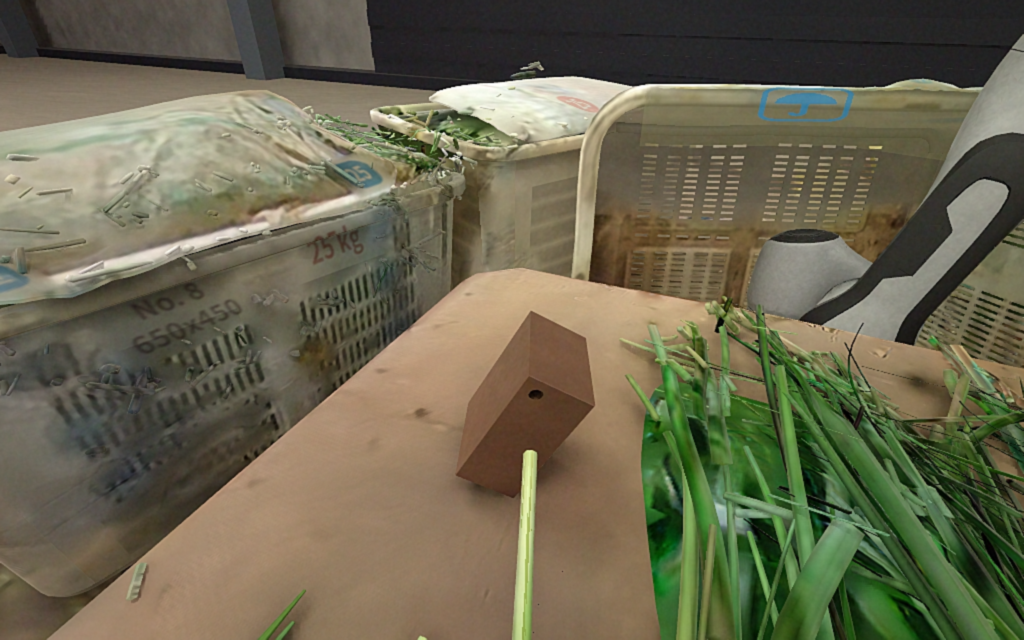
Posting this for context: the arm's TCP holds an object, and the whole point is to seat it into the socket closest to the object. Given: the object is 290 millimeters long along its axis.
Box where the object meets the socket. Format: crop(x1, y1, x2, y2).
crop(390, 350, 610, 570)
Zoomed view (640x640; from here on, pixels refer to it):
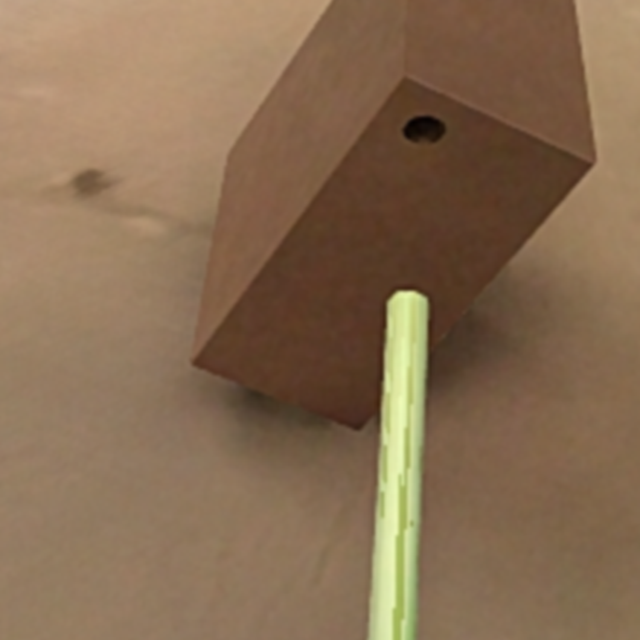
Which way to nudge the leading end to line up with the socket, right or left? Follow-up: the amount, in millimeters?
right, 1.7 mm
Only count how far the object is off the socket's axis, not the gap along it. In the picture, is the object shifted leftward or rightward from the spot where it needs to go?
It's shifted leftward.
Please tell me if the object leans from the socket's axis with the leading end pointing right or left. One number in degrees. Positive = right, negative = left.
1.0
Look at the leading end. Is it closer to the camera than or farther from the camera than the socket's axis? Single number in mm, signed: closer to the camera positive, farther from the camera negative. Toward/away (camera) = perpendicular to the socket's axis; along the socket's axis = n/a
-7.2
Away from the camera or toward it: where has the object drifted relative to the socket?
Away from it
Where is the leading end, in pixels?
(408, 296)
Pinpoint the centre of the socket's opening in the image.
(424, 130)
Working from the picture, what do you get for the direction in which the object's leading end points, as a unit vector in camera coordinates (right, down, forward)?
[0.07, -0.52, 0.85]
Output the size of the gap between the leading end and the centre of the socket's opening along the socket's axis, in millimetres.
22.3 mm
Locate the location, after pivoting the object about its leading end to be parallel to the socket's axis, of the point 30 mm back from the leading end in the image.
(403, 516)
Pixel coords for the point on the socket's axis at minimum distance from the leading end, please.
(423, 255)
